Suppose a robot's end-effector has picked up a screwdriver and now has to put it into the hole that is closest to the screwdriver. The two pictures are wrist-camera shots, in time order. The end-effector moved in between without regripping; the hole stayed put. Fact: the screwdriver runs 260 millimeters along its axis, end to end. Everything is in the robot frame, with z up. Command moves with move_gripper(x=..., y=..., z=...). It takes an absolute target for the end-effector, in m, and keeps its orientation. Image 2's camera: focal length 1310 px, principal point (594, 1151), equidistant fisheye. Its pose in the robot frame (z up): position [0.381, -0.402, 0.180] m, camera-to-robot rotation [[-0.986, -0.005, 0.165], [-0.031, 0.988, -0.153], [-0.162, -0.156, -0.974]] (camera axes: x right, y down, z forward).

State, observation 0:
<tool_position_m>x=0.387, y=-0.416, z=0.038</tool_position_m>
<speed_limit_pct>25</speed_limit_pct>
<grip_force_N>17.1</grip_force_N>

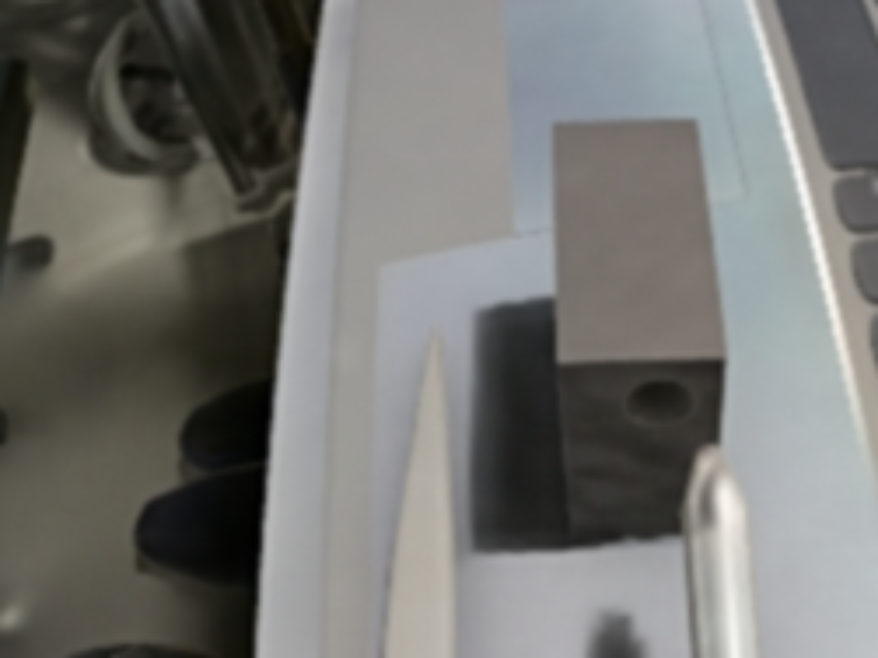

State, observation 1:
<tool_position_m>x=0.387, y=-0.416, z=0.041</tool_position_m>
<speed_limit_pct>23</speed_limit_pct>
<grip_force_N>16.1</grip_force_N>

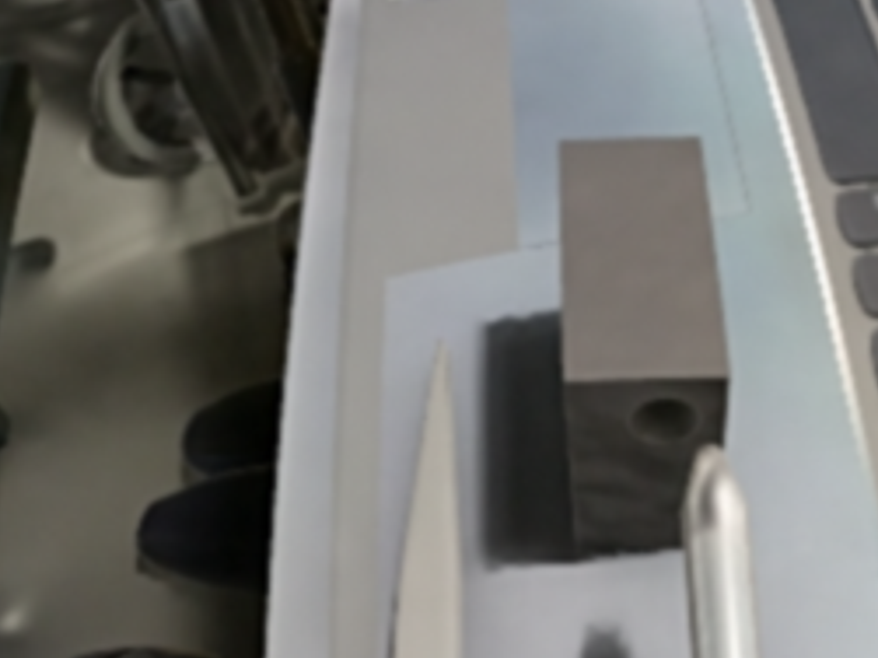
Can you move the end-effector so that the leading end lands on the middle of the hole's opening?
move_gripper(x=0.393, y=-0.427, z=0.033)
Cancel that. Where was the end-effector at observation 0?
x=0.387, y=-0.416, z=0.038
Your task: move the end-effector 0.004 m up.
move_gripper(x=0.387, y=-0.416, z=0.045)
